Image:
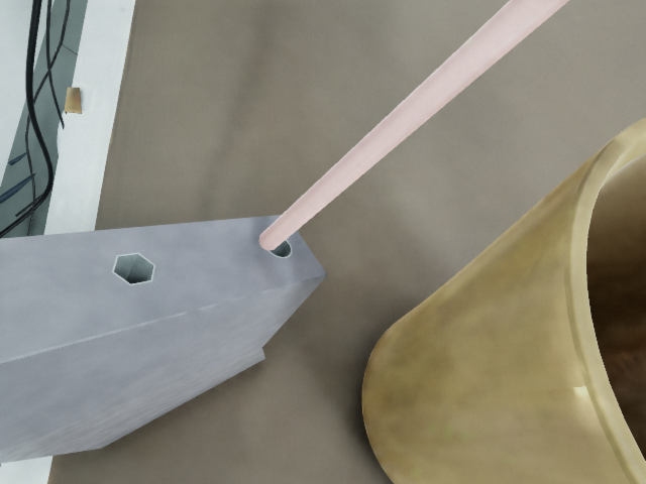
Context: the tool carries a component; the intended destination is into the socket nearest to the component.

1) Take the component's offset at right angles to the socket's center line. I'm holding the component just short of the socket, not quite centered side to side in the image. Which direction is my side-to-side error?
Leftward.
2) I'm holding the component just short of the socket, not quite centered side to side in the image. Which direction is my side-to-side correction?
Rightward.
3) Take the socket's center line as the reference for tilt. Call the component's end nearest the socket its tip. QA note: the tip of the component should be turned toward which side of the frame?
Right
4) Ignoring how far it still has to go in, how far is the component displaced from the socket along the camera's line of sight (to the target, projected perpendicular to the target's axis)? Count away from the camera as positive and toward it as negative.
-7.5 mm
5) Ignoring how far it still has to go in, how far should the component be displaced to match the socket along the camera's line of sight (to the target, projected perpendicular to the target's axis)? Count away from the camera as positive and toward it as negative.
+7.5 mm
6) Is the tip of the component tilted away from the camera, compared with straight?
Yes
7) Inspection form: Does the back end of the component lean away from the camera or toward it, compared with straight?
The back end leans 4.1° toward the camera.
